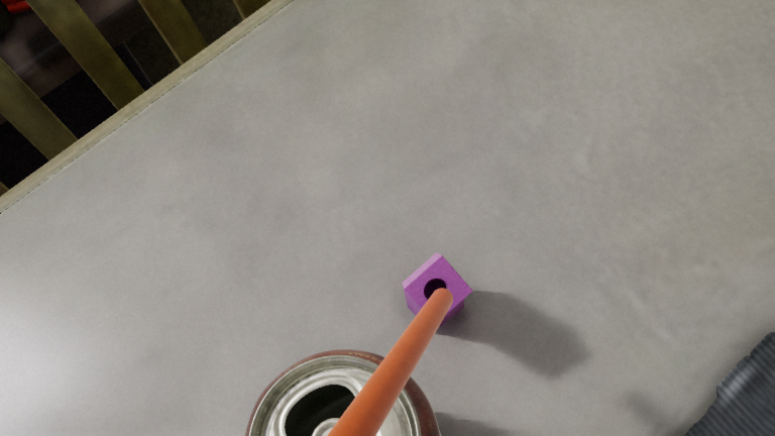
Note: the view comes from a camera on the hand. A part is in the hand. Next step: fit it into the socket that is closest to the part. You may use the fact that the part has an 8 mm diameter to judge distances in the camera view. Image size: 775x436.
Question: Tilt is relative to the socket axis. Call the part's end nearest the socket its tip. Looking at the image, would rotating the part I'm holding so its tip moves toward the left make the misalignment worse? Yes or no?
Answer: No
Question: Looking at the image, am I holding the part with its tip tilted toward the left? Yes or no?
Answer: No
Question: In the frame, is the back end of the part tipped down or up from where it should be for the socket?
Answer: down
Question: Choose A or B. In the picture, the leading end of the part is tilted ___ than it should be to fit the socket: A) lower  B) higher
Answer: B
